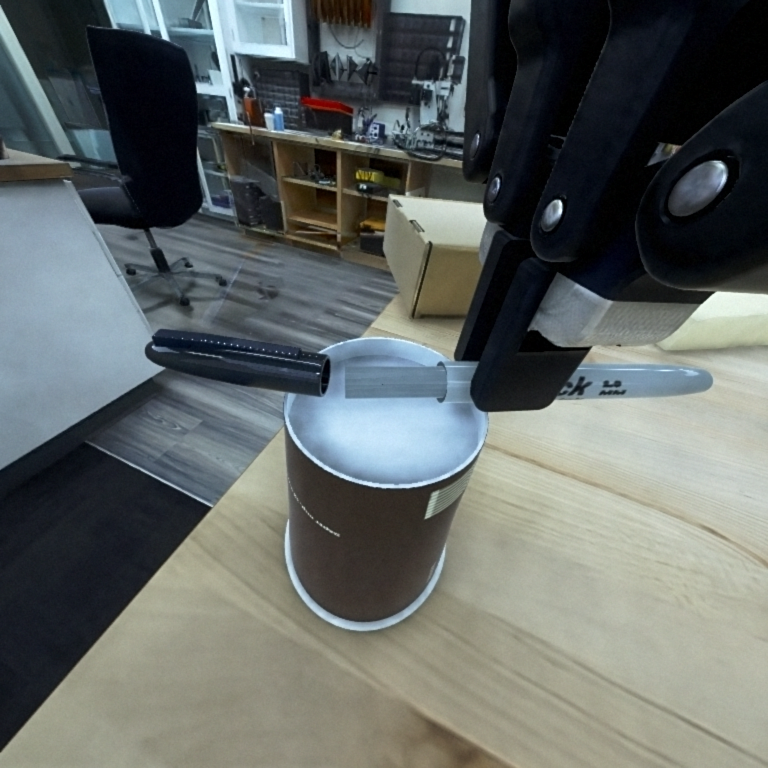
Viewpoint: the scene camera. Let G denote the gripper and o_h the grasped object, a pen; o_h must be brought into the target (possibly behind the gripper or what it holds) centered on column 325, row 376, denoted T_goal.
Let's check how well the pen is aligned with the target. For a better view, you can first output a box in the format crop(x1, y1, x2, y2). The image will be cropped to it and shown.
crop(280, 290, 470, 480)
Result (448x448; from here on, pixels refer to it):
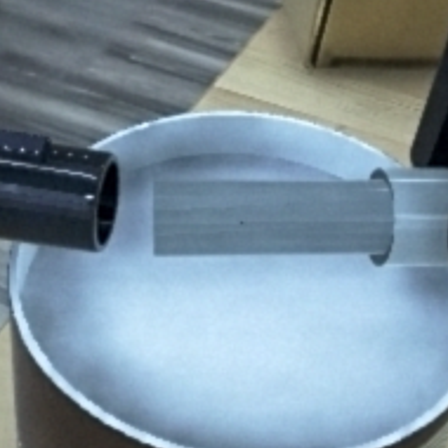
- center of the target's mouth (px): [107, 203]
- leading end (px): [154, 218]
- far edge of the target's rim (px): [116, 205]
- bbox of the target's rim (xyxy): [96, 161, 118, 245]
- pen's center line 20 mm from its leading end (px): [323, 217]
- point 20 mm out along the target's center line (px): [271, 227]
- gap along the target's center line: 6.3 mm
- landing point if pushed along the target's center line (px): [99, 210]

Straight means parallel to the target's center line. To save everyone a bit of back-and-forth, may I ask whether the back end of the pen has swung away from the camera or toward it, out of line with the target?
Away

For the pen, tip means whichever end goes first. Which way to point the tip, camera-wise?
Away from the camera.

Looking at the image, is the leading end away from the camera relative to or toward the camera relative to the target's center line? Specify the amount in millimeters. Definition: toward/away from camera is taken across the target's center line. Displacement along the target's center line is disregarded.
toward, 3.6 mm

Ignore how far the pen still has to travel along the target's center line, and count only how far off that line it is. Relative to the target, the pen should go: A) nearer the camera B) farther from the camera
B

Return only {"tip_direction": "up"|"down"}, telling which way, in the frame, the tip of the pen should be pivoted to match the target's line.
{"tip_direction": "up"}

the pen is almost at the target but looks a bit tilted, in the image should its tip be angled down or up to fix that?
its tip should be angled up.

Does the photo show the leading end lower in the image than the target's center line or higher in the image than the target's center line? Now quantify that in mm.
lower, 1.0 mm

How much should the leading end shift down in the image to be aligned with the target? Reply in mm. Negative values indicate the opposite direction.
-1.0
